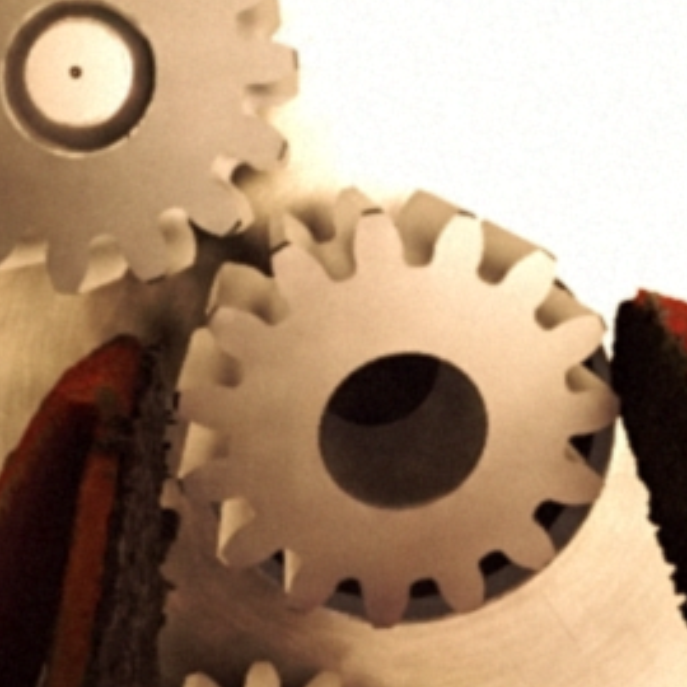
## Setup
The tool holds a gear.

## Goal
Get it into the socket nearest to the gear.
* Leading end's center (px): [374, 364]
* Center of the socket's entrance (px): [412, 433]
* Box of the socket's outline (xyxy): [204, 228, 613, 622]
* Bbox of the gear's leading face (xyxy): [191, 185, 550, 527]
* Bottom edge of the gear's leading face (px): [369, 529]
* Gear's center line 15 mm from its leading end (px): [390, 401]
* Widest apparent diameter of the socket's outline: 417 px
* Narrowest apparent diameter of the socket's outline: 388 px
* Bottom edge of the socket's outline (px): [406, 622]
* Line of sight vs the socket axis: 14.9°
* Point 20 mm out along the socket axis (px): [433, 477]
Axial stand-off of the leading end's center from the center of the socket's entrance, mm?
Unclear when looking along the axis: probably 0 to 13 mm. A side view would settle it.
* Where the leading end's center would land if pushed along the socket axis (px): [372, 359]
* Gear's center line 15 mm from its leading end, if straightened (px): [385, 388]
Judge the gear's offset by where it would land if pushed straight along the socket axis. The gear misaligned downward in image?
No
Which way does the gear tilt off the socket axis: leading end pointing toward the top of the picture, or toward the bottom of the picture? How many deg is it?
5.4° up
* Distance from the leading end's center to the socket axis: 10.5 mm
